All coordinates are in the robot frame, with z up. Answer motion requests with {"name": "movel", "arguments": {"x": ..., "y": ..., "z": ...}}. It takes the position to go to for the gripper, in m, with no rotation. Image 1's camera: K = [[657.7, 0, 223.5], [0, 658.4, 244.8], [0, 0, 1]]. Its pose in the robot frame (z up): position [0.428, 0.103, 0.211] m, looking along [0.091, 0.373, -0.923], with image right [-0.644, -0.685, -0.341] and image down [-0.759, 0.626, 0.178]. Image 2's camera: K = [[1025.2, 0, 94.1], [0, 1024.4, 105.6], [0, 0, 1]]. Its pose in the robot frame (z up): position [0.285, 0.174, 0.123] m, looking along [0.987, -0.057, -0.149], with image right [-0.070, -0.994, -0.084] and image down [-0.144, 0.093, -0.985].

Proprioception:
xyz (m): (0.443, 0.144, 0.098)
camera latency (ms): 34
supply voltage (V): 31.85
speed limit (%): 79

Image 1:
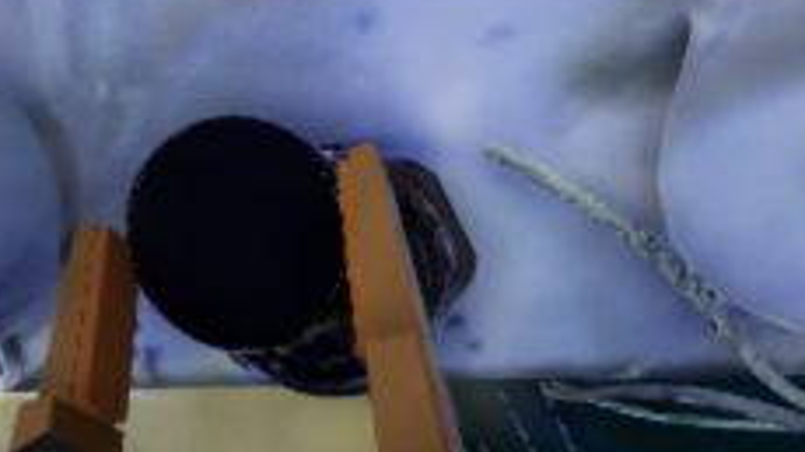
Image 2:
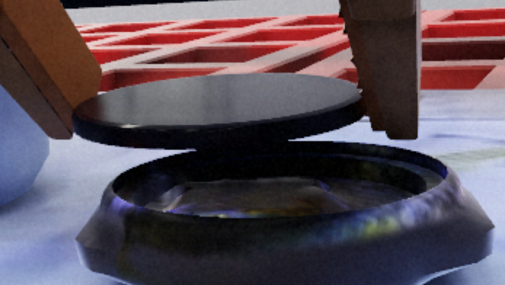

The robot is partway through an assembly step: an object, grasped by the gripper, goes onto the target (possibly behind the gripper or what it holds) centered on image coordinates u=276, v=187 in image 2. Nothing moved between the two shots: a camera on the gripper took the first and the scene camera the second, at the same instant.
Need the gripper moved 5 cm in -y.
{"name": "movel", "arguments": {"x": 0.443, "y": 0.094, "z": 0.098}}

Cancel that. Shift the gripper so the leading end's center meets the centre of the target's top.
{"name": "movel", "arguments": {"x": 0.427, "y": 0.139, "z": 0.090}}
